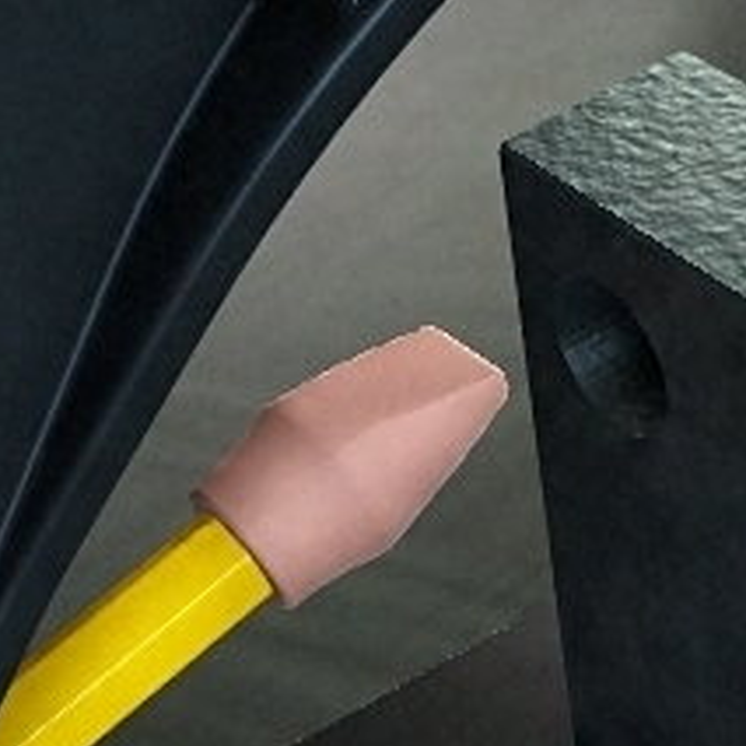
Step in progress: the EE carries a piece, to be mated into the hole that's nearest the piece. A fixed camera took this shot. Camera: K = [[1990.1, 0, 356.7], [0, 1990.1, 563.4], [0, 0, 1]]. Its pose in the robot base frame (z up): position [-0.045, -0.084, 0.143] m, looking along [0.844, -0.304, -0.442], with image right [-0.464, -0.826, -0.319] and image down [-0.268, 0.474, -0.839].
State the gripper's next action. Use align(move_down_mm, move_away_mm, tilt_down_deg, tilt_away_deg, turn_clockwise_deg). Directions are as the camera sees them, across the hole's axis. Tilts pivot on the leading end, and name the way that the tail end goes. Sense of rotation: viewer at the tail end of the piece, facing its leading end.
align(5.2, 7.5, -11, -6, 0)
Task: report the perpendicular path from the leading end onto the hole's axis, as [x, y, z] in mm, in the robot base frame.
[4.7, 0.0, -7.9]
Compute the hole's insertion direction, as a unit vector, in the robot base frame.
[0.00, -1.00, 0.00]
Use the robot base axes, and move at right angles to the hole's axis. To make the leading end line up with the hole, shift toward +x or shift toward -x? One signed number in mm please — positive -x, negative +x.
-5
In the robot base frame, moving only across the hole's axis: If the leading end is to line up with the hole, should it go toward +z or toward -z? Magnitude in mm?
8 mm -z
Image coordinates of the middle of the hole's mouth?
[609, 357]
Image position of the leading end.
[474, 355]
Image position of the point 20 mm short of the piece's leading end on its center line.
[271, 525]
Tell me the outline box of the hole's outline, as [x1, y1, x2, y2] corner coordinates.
[553, 273, 667, 438]
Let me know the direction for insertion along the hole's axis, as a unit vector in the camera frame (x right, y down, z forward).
[0.83, -0.47, 0.30]
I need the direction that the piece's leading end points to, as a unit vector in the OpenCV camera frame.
[0.75, -0.64, 0.19]
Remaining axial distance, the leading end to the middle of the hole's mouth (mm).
14 mm
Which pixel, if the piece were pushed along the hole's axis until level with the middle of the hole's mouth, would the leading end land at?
[616, 277]
